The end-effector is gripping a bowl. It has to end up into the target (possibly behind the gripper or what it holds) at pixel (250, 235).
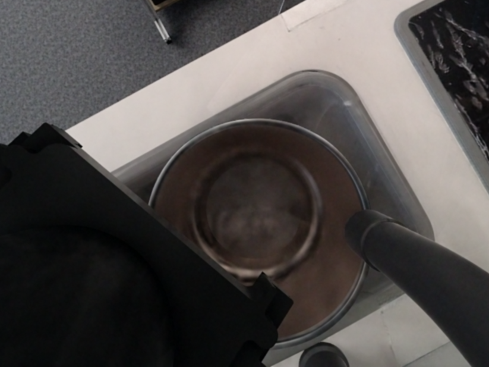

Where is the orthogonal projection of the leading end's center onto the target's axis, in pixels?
(251, 239)
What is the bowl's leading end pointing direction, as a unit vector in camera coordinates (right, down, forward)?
[0.05, 0.05, 1.00]
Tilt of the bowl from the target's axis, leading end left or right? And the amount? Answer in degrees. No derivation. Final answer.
right, 1°
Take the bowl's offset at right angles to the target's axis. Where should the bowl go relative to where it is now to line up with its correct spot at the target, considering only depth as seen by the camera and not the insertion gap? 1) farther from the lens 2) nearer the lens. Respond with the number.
1
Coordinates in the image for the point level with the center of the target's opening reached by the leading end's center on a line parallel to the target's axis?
(252, 207)
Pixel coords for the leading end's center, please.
(253, 210)
